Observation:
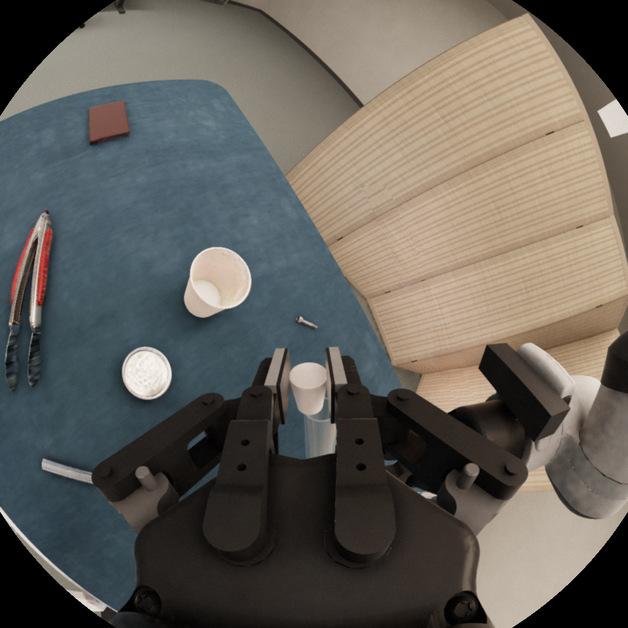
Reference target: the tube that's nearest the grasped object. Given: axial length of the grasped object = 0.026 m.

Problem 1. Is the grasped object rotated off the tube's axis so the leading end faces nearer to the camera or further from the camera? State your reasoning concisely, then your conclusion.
Leading end at [310, 405]
20 mm back along its center line: [308, 382]
If it were straight, that would be at [309, 380]
The difference has a component of 2.0 px nearer to the camera
At about 1.16 px/mm, that's 2.0 / 1.16 = 1.7 mm
Its tail end leans asin(1.7 / 20) = 5° that way, so its leading end points further from the camera
=> Further
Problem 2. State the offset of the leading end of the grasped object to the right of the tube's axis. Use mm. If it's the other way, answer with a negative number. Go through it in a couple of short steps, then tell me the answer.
Leading end at [310, 405], tube at [321, 408]
Gap along the axis ≈ 0.7 mm
Pushed straight in, it lands at [310, 406]
Its miss has a component of 11.0 px to the left
Scale that way ≈ 1.68 px/mm
Offset = 11.0 / 1.68 = 6.5 mm
=> -6.5
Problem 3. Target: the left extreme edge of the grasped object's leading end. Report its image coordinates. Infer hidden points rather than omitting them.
[297, 405]
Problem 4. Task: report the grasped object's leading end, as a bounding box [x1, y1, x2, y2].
[297, 396, 323, 415]
